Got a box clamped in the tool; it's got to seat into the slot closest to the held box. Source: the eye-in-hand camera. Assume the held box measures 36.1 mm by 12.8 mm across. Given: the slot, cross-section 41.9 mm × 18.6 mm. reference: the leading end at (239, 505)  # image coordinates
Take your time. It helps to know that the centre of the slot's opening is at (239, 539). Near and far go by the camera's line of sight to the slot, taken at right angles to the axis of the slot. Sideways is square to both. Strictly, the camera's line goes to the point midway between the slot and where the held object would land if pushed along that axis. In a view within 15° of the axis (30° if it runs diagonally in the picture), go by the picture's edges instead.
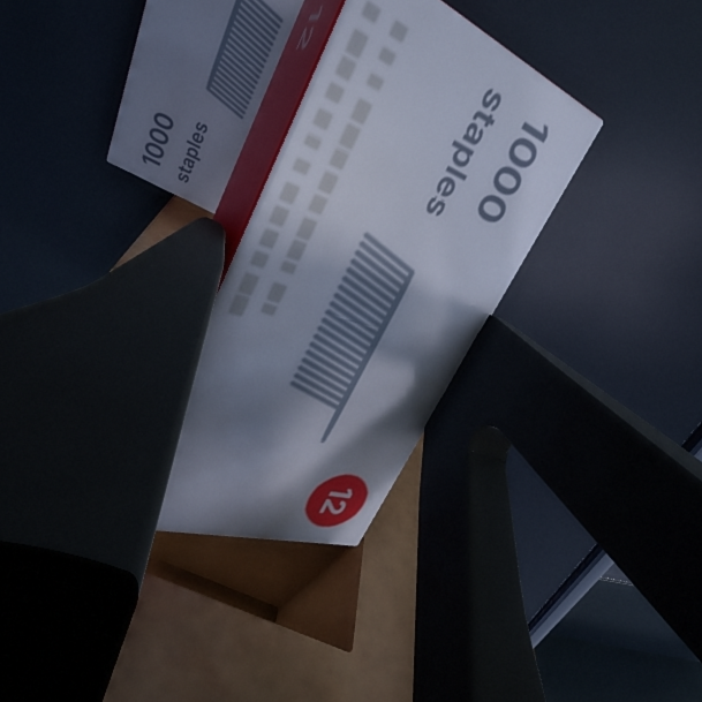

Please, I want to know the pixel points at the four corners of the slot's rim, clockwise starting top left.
(136, 435), (364, 534), (352, 653), (77, 545)
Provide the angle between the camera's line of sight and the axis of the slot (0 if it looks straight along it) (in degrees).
30
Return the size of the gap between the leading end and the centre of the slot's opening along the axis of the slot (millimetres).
7.5
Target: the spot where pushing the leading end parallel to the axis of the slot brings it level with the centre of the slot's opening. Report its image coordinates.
(221, 527)
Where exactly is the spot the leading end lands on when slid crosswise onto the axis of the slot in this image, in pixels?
(258, 518)
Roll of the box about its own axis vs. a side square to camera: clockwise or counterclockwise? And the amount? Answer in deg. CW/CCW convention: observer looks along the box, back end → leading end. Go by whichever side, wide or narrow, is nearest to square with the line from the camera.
31° counterclockwise
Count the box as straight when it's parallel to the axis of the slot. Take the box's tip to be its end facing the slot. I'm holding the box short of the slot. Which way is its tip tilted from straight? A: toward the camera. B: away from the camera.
A
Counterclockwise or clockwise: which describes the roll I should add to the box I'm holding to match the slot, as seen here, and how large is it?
Clockwise, 21°.
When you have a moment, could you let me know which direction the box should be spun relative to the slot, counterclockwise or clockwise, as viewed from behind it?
Clockwise
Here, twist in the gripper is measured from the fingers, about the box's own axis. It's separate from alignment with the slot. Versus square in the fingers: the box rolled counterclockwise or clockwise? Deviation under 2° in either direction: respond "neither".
Counterclockwise
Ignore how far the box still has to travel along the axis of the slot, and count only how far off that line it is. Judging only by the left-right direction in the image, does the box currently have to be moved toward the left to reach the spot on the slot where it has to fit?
No
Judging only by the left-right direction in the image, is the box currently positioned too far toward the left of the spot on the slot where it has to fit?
Yes
